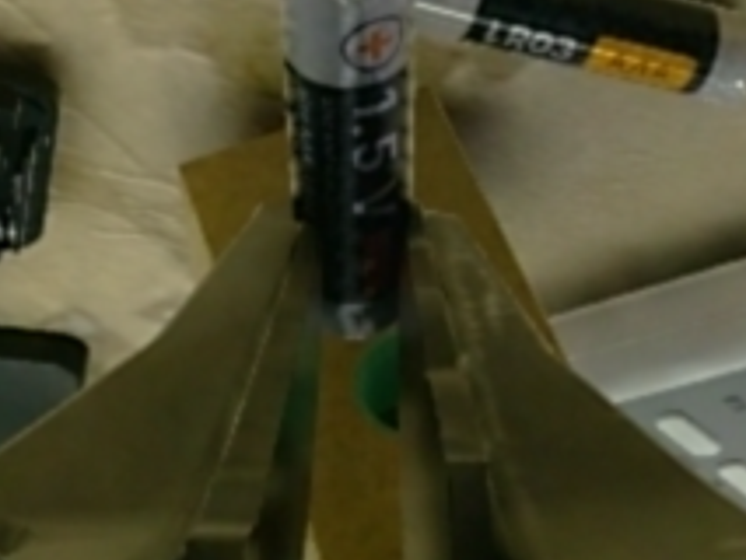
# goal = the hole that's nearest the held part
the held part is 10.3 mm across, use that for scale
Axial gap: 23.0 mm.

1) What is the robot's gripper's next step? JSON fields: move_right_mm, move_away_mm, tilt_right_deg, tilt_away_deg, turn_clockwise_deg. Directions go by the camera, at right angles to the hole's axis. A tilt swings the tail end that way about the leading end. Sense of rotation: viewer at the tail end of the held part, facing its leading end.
{"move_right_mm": 6.0, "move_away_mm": 2.4, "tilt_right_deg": 1, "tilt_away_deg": -8, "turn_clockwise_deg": 0}
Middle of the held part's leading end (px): (354, 292)
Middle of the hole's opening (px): (413, 382)
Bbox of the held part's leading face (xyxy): [297, 247, 410, 340]
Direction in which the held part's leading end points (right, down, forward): [-0.01, 0.76, 0.65]
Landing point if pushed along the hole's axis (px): (354, 402)
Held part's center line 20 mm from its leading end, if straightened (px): (354, 173)
